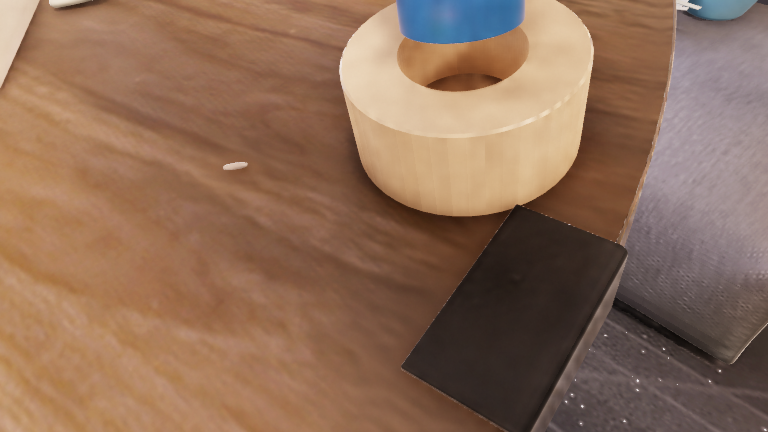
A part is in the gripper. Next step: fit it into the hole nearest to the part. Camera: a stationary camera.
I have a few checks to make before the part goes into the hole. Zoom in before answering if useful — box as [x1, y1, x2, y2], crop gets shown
[340, 0, 600, 260]
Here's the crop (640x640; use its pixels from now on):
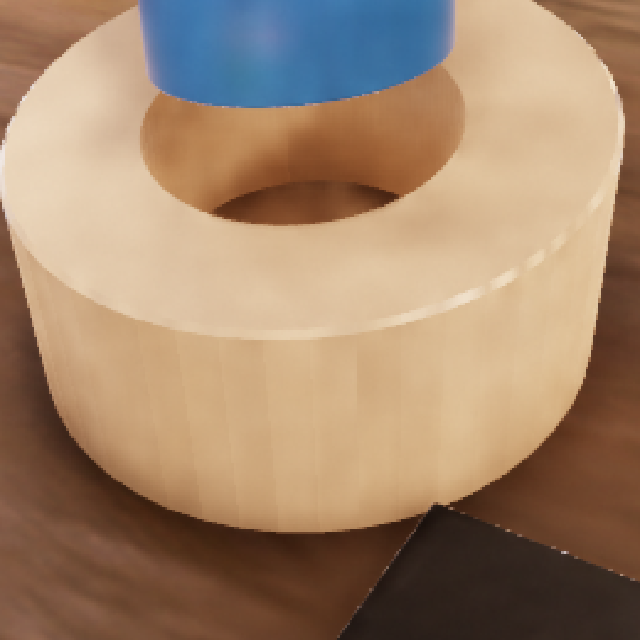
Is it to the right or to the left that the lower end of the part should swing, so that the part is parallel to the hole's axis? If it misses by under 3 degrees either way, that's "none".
none
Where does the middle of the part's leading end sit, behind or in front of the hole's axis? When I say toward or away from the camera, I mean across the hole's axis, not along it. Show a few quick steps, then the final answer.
Lower end at (298, 54), hole at (299, 121)
Gap along the axis ≈ 6.4 mm
Pushed straight in, it lands at (301, 110)
Its miss has a component of 10.1 px away from the viewer
Scale that way ≈ 5.96 px/mm
Offset = 10.1 / 5.96 = 1.7 mm
Answer: behind
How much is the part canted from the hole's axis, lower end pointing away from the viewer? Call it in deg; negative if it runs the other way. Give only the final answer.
-15
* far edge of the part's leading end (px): (296, 9)
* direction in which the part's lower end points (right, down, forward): [0.13, 0.81, 0.58]
